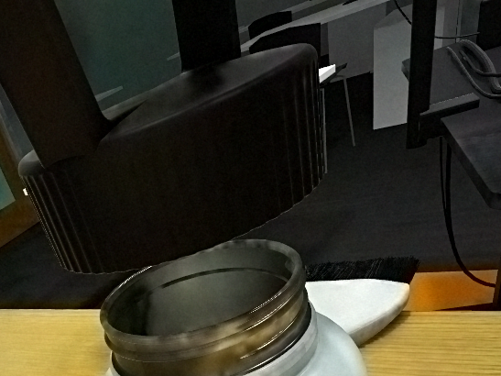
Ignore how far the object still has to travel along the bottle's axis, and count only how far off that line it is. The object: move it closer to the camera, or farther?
Farther

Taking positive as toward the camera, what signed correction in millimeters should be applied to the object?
-3.7 mm

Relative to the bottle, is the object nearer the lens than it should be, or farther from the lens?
Nearer

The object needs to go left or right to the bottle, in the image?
Left

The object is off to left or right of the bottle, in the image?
Right

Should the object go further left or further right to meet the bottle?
left
